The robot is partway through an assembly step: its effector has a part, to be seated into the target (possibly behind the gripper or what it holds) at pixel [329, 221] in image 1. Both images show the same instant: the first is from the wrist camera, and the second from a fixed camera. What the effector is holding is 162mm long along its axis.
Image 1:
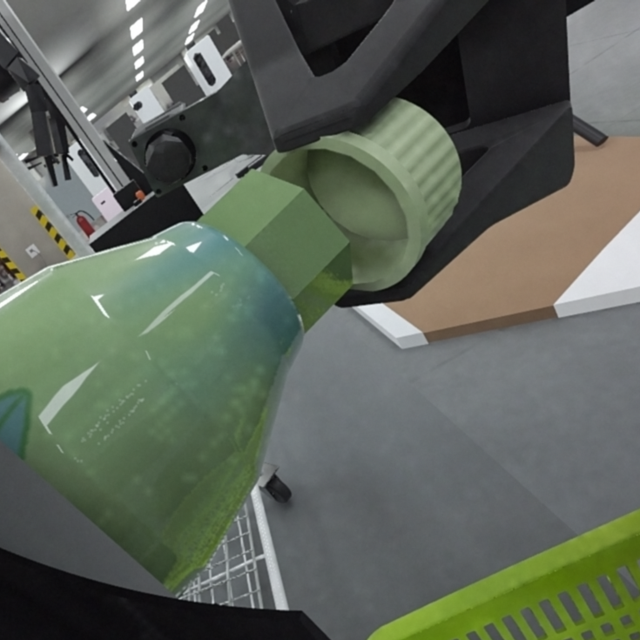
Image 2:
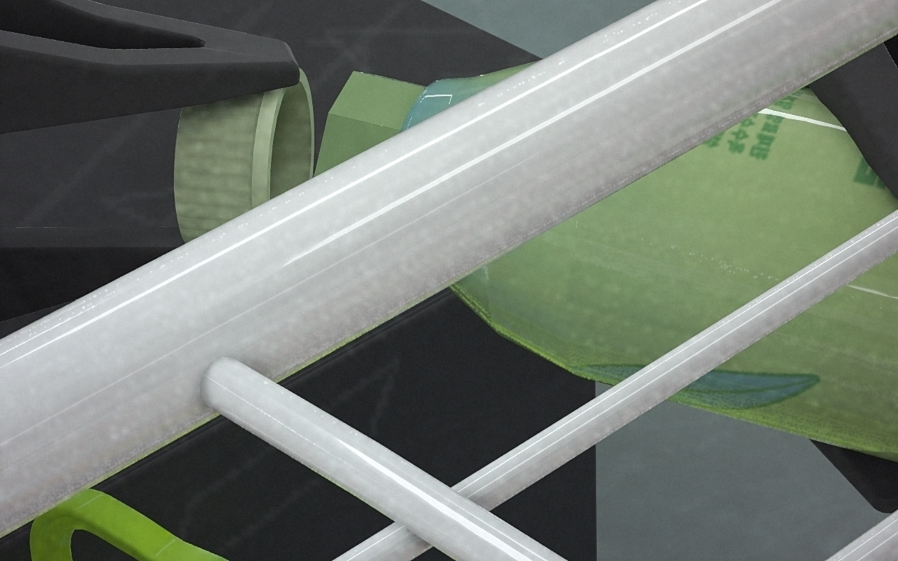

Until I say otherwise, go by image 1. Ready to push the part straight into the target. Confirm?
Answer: No. Tilt the part's tail end 12 deg toward the camera, pivoting on its leading end. Move the part 3.5 mm right and 2.0 mm away from the camera. Then slide it straight in.
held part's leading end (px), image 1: (289, 234)
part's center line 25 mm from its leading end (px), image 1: (187, 336)
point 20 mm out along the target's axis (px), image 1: (263, 291)
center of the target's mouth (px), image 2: (290, 164)
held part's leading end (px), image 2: (346, 147)
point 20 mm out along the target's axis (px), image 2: (409, 174)
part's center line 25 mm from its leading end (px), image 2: (488, 182)
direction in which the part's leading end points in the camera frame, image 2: [-0.93, -0.24, 0.29]
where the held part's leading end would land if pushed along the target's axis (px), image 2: (289, 142)
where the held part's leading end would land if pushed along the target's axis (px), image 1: (321, 202)
